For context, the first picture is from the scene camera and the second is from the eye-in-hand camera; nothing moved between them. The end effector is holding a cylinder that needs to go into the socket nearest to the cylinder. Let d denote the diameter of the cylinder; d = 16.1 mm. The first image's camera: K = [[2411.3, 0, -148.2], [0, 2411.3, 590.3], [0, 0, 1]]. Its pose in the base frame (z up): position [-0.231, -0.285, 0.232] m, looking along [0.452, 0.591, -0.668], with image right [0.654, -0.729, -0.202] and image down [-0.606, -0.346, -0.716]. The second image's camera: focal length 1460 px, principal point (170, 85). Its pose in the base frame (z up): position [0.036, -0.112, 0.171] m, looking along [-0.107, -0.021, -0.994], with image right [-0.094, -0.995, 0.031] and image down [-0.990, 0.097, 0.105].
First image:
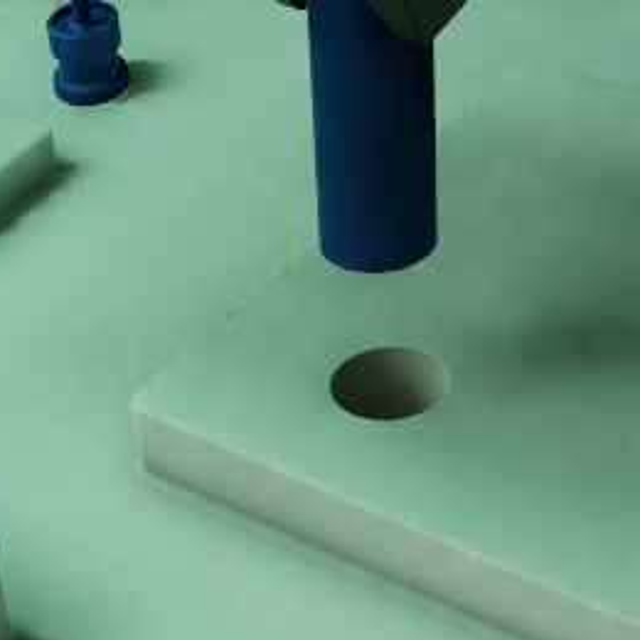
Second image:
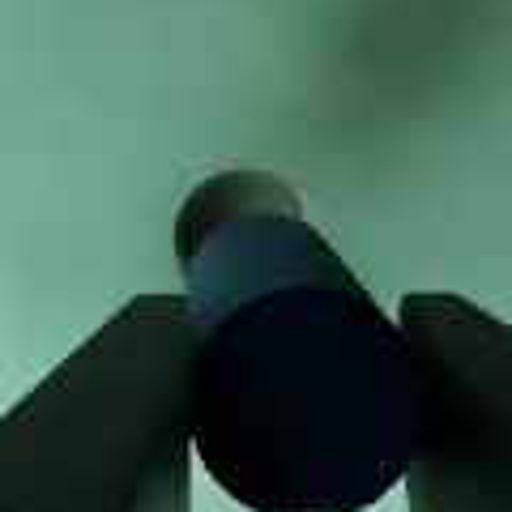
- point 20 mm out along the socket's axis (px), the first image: (381, 272)
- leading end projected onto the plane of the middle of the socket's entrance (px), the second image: (244, 240)
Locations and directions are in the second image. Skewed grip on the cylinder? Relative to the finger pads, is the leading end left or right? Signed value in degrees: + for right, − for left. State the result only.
0
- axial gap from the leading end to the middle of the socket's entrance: 24.8 mm
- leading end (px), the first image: (378, 244)
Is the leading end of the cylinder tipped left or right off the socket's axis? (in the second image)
right
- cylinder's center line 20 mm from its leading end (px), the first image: (373, 116)
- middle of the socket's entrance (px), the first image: (389, 382)
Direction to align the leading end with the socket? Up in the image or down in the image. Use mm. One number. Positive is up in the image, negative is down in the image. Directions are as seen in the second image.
0.1
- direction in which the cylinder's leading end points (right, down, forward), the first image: [0.16, 0.78, 0.61]
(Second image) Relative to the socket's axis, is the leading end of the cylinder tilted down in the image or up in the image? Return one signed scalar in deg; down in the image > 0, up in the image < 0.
5
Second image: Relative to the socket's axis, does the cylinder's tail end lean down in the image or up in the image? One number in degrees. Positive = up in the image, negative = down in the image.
5
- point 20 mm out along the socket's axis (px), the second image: (262, 279)
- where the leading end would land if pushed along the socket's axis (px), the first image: (387, 382)
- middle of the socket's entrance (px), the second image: (246, 239)
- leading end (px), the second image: (264, 291)
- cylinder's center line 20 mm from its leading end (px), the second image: (278, 327)
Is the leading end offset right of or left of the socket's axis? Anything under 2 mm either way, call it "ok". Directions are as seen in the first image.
ok
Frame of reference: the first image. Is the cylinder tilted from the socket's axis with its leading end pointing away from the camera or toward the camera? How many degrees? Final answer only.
toward, 5°
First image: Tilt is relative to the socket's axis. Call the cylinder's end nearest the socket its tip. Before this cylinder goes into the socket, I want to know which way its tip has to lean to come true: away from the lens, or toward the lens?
Away from the lens
